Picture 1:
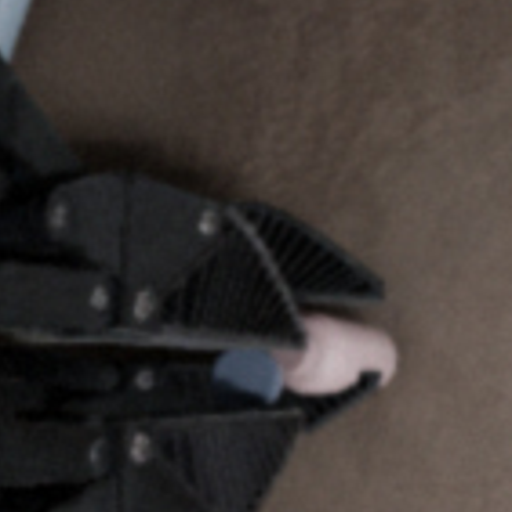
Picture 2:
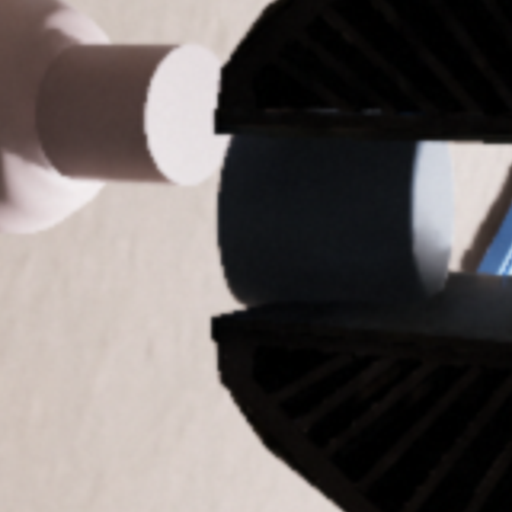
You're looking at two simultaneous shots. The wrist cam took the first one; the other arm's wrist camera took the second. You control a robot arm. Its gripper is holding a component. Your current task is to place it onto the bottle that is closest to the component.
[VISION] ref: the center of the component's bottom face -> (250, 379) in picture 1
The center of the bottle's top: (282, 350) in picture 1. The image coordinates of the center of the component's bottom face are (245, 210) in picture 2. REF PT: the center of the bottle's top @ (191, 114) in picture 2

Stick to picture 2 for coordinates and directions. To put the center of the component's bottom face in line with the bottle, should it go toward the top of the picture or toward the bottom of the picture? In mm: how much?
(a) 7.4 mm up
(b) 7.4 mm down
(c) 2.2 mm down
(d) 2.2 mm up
a
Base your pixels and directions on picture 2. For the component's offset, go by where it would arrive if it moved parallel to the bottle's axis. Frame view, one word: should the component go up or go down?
up
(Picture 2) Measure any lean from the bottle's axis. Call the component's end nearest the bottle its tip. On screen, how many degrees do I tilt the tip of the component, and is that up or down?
2°, up
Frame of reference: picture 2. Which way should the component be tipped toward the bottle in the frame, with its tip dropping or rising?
rising
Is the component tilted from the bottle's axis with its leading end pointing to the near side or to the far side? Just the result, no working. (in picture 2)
Near side
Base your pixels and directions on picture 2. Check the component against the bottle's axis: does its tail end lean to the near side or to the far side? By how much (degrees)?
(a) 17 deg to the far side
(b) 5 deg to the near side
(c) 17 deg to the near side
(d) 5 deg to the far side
a
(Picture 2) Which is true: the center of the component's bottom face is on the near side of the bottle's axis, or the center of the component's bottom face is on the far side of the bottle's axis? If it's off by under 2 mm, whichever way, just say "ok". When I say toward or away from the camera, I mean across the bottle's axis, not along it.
Near side
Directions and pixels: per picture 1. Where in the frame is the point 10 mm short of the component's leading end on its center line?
(245, 379)
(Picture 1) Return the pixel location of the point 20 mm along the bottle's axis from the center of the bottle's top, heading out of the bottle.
(248, 346)
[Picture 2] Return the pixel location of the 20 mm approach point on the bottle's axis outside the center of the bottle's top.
(402, 119)
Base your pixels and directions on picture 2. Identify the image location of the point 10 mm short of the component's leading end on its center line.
(371, 211)
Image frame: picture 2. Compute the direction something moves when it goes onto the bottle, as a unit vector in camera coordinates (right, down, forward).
[-0.91, 0.00, 0.42]
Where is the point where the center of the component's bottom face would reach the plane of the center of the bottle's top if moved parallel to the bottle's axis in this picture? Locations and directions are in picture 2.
(158, 206)
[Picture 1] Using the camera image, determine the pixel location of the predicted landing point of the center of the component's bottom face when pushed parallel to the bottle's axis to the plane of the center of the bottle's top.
(264, 379)
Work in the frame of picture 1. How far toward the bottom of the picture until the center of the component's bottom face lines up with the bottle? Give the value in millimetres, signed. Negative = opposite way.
-7.2
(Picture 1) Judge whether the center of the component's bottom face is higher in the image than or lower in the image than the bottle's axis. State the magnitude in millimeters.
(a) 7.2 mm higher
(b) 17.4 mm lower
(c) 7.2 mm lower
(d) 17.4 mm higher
c
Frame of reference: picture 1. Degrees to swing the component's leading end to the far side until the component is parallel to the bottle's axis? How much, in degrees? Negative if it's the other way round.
-17
